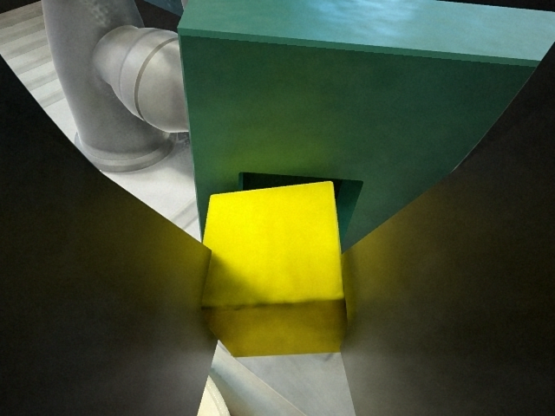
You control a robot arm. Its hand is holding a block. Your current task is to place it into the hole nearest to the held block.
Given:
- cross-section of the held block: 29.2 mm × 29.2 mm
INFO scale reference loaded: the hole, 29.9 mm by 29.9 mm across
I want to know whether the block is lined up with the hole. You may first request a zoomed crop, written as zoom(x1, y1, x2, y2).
zoom(140, 116, 440, 416)
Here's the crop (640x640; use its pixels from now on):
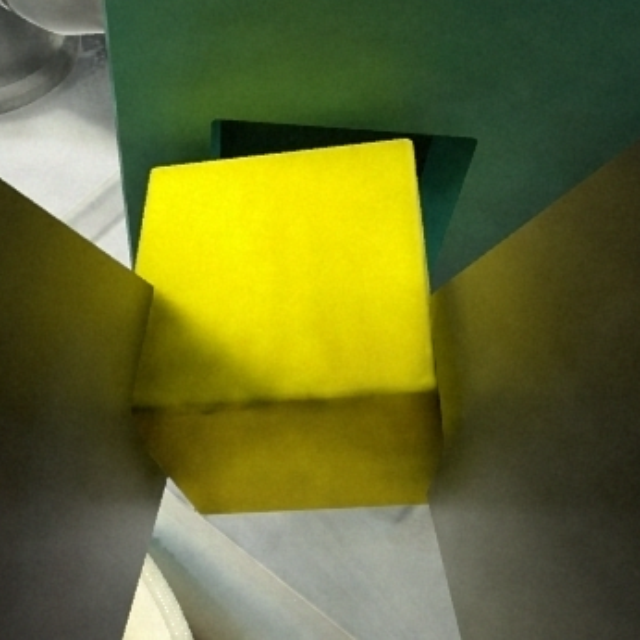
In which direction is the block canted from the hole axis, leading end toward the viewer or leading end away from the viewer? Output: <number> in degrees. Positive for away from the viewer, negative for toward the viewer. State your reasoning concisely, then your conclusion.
If it were straight, the block would be seen about 51° from end-on
It's seen about 53° from end-on
Its tail end leans 53 - 51 = 2° away from the viewer, so its leading end points toward the viewer
Answer: -2
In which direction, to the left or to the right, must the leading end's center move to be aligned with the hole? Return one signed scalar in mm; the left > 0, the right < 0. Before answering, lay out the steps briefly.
Leading end at (301, 229), hole at (330, 213)
Gap along the axis ≈ 2.6 mm
Pushed straight in, it lands at (301, 213)
Its miss has a component of 29.0 px to the left
Scale that way ≈ 8.04 px/mm
Offset = 29.0 / 8.04 = 3.6 mm
Answer: -3.6
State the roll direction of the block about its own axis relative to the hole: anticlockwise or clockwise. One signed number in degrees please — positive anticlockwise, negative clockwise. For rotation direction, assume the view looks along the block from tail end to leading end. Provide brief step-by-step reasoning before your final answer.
Across its leading end, its midline runs from (186, 241) to (421, 217)
Matched to the hole, that would run from (181, 222) to (419, 236)
So it's rolled about 15° anticlockwise
Answer: 15
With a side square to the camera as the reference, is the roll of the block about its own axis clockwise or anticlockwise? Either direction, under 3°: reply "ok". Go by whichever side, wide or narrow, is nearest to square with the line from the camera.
Anticlockwise
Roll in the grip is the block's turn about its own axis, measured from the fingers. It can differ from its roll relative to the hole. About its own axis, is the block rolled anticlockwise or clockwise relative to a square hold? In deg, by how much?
Anticlockwise, 10°
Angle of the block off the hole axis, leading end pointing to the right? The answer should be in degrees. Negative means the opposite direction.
0
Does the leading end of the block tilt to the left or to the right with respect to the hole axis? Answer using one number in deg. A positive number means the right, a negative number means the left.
0
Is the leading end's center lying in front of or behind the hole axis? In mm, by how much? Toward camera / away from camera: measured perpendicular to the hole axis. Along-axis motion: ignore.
In front, 0.1 mm
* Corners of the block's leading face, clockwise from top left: (149, 165), (411, 135), (429, 283), (216, 302)
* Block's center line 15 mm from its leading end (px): (300, 337)
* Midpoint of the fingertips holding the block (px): (288, 345)
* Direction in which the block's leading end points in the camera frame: [0.01, -0.78, 0.63]
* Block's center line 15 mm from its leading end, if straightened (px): (299, 335)
